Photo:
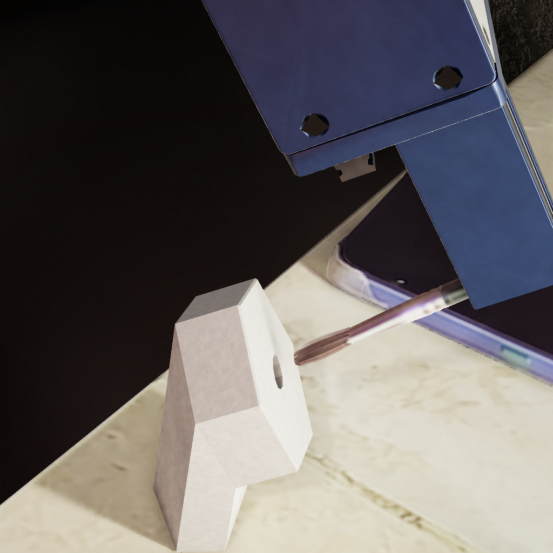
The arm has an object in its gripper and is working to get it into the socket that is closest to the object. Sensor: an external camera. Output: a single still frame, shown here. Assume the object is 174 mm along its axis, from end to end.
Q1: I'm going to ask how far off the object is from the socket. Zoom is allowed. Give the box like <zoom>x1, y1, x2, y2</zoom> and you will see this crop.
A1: <zoom>220, 270, 400, 450</zoom>
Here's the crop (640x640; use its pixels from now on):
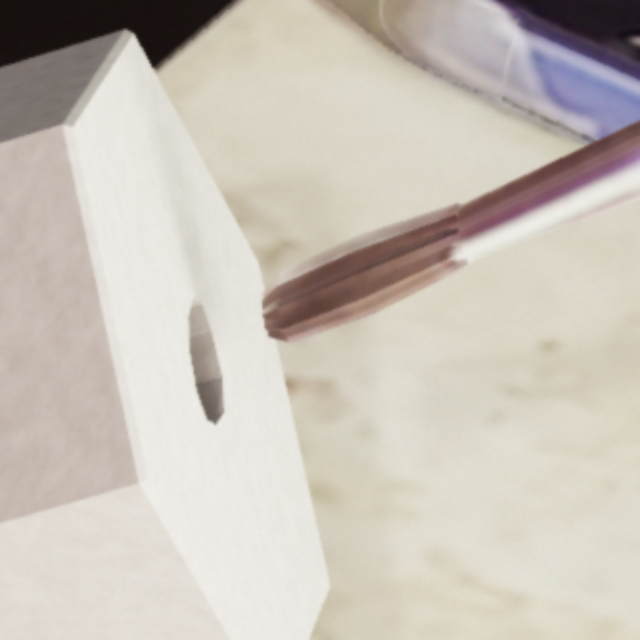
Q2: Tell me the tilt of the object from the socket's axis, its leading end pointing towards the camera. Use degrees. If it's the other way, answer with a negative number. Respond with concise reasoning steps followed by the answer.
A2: If it were straight, the object would be seen about 77° from end-on
It's seen about 71° from end-on
Its rear end leans 77 - 71 = 6° closer to the camera, so its leading end points farther from the camera
Final answer: -6
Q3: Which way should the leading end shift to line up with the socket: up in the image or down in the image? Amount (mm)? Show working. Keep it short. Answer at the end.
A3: Leading end at (267, 315), socket at (206, 364)
Gap along the axis ≈ 4.8 mm
Pushed straight in, it lands at (208, 333)
Its miss has a component of 29.8 px up in the image
Scale that way ≈ 13.27 px/mm
Offset = 29.8 / 13.27 = 2.2 mm
Final answer: down, 2.2 mm
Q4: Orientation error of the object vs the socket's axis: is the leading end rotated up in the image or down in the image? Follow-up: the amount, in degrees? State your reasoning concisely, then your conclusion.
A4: Leading end at (267, 315)
20 mm back along its center line: (500, 217)
If it were straight, that would be at (516, 242)
The difference has a component of 28.8 px up in the image
At about 13.4 px/mm, that's 28.8 / 13.4 = 2.1 mm
Its rear end leans asin(2.1 / 20) = 6° that way, so its leading end points down in the image
Final answer: down, 6°
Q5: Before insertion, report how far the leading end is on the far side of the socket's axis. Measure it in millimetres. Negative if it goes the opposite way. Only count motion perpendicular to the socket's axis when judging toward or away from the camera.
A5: 3.4
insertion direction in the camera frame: [-0.93, 0.28, 0.23]
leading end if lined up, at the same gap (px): (265, 347)
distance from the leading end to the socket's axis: 4.1 mm
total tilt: 9°
